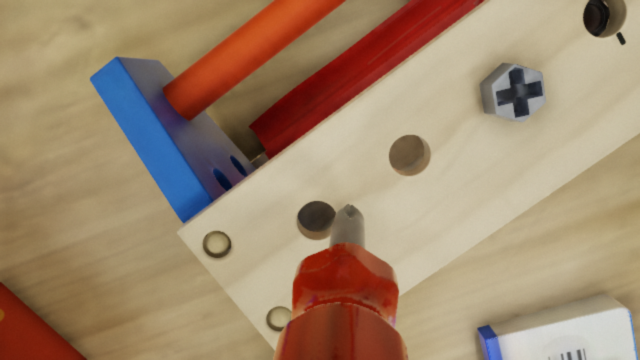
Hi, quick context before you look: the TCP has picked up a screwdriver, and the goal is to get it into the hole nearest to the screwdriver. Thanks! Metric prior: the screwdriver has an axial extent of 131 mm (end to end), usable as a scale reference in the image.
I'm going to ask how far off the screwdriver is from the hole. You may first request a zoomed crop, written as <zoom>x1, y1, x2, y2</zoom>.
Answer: <zoom>260, 110, 430, 280</zoom>
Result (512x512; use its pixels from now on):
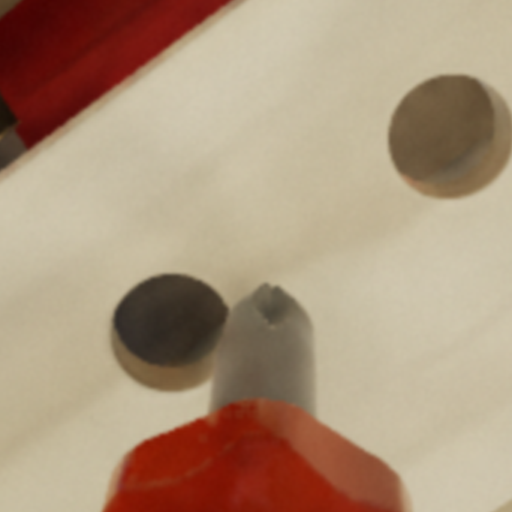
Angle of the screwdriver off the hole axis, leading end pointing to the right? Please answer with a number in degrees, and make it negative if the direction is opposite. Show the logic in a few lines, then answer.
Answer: Leading end at [269, 299]
30 mm back along its center line: [262, 415]
If it were straight, that would be at [297, 388]
The difference has a component of 38.5 px to the left
At about 10.71 px/mm, that's 38.5 / 10.71 = 3.6 mm
Its rear end leans asin(3.6 / 30) = 7° that way, so its leading end points to the right
=> 7
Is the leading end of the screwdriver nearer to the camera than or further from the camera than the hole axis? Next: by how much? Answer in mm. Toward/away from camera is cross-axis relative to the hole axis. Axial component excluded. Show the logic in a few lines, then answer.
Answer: Leading end at [269, 299], hole at [172, 333]
Gap along the axis ≈ 8.9 mm
Pushed straight in, it lands at [262, 279]
Its miss has a component of 37.1 px nearer to the camera
Scale that way ≈ 8.03 px/mm
Offset = 37.1 / 8.03 = 4.6 mm
=> 4.6 mm nearer
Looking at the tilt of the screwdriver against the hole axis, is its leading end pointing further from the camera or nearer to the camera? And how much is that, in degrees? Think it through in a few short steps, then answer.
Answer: If it were straight, the screwdriver would be seen about 17° from end-on
It's seen about 21° from end-on
Its rear end leans 21 - 17 = 4° further from the camera, so its leading end points nearer to the camera
=> 4° nearer
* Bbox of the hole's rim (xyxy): [111, 274, 233, 391]
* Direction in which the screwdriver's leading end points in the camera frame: [0.08, -0.30, 0.95]
